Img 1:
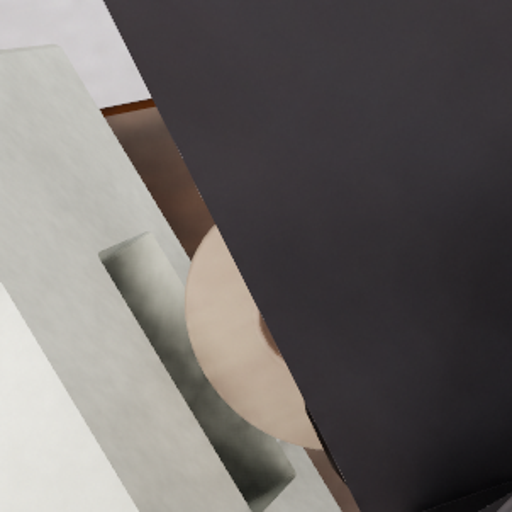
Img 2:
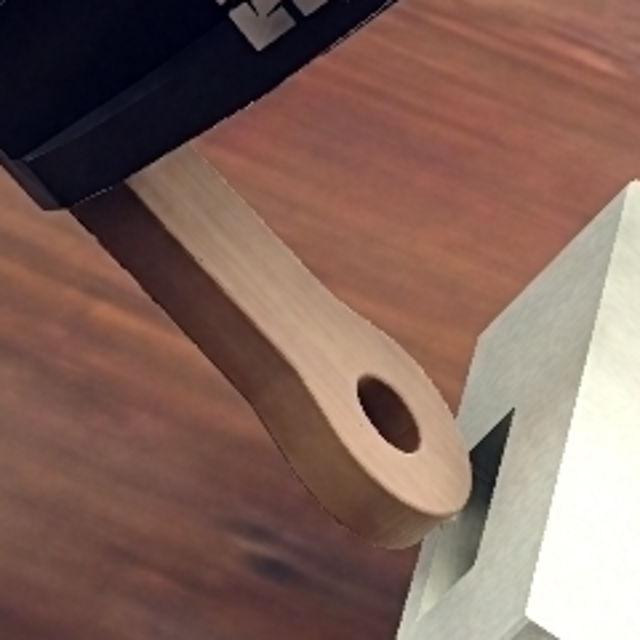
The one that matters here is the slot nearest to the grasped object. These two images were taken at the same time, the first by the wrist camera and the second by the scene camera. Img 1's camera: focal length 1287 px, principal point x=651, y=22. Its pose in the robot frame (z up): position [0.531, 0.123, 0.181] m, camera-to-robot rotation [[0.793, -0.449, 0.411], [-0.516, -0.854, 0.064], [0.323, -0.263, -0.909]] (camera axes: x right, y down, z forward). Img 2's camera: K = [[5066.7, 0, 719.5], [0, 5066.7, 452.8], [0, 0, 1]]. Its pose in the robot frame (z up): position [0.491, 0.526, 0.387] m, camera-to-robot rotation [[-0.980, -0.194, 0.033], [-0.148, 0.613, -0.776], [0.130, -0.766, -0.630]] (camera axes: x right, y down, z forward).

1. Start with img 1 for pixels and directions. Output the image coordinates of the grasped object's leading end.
x=219, y=353
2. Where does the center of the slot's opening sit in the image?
x=200, y=368
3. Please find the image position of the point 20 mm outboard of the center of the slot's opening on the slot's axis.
x=374, y=262
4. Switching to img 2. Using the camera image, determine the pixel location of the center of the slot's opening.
x=466, y=512
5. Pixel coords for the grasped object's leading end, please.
x=446, y=515
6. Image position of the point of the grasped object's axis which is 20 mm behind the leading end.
x=317, y=377
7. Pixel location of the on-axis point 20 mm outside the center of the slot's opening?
x=312, y=404
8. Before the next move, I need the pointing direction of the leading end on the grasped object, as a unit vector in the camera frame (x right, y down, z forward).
[0.65, 0.71, 0.27]
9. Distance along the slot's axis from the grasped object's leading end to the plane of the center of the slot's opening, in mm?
1.4 mm
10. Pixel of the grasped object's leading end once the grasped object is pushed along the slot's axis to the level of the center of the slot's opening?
x=456, y=523
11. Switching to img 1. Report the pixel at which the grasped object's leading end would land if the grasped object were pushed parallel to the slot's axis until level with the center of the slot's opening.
x=207, y=360
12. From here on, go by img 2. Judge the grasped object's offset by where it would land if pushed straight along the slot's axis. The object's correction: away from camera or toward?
Toward the camera.
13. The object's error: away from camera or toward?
Away from the camera.
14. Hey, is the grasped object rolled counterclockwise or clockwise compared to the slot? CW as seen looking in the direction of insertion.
counterclockwise
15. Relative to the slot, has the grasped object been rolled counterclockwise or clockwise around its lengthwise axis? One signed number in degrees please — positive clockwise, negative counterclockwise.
-5
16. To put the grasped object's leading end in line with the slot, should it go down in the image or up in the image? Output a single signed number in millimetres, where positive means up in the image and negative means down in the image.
1.5
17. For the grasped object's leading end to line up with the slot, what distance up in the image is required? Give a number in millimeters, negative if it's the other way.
1.5
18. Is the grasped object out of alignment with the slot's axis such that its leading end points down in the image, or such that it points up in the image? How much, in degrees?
12° down
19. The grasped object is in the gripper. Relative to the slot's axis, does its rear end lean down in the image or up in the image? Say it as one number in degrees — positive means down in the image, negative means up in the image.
-12
